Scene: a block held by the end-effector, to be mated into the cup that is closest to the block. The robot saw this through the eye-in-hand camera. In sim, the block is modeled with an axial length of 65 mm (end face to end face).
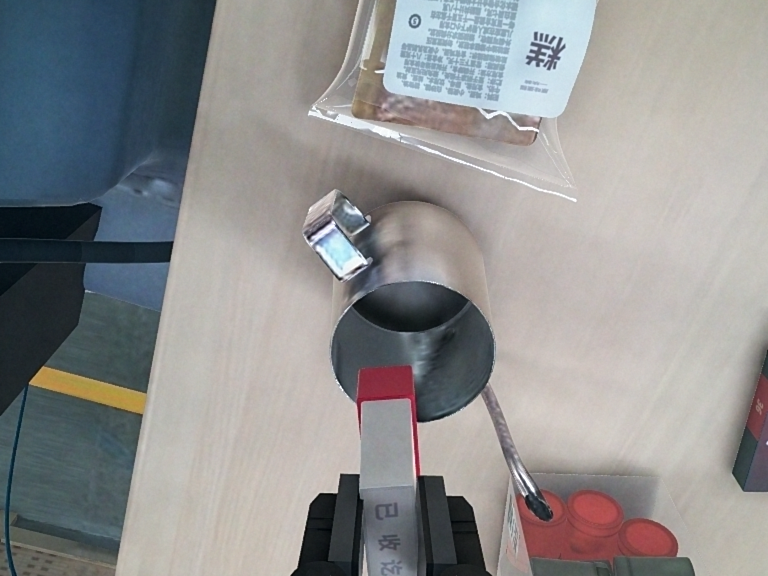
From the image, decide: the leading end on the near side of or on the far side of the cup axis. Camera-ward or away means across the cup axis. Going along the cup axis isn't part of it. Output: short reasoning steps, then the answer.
Leading end at [389, 418], cup at [412, 355]
Gap along the axis ≈ 34.7 mm
Pushed straight in, it lands at [390, 364]
Its miss has a component of 8.7 px to the far side
Scale that way ≈ 2.27 px/mm
Offset = 8.7 / 2.27 = 3.8 mm
=> Far side
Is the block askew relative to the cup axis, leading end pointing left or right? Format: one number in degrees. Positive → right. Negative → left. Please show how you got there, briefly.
Leading end at [389, 418]
50 mm back along its center line: [390, 507]
If it were straight, that would be at [388, 526]
The difference has a component of 3.0 px right
At about 3.68 px/mm, that's 3.0 / 3.68 = 0.8 mm
Its rear end leans asin(0.8 / 50) = 1° that way, so its leading end points left
=> -1
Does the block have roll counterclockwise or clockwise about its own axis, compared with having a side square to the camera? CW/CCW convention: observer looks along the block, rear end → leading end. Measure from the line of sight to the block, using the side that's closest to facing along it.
Counterclockwise
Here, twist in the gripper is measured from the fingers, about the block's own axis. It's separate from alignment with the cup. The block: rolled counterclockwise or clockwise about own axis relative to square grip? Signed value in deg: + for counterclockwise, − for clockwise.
6
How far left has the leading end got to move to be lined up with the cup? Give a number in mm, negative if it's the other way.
-8.6
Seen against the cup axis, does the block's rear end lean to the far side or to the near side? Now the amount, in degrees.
Near side, 7 deg
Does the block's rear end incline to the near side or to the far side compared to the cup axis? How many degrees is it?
Near side, 7 deg
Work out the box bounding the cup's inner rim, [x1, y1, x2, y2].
[331, 281, 494, 422]
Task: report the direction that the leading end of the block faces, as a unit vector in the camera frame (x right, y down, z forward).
[0.00, -0.31, 0.95]
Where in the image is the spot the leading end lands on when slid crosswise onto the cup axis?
[414, 408]
